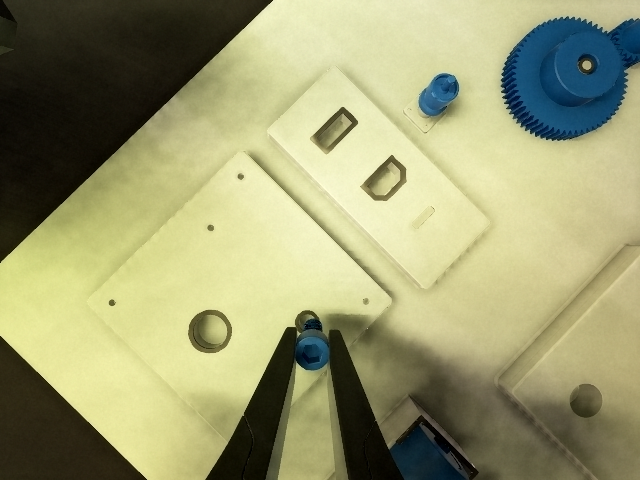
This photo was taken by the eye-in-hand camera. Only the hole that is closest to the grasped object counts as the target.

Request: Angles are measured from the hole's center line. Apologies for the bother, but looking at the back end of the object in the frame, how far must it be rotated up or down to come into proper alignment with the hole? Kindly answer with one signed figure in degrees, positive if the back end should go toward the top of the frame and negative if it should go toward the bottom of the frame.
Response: +4.7°

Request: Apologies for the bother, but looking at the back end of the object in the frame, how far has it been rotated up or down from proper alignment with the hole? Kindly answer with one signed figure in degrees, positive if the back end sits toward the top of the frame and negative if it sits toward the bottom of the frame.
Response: -4.7°

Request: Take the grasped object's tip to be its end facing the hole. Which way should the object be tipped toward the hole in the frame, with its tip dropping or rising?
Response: dropping

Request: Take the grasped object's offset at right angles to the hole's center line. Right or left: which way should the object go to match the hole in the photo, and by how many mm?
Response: Left, 2.8 mm

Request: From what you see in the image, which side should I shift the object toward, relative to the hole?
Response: The left

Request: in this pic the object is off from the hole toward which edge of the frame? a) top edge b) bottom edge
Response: a

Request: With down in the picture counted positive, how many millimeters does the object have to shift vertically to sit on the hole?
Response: 2.6 mm
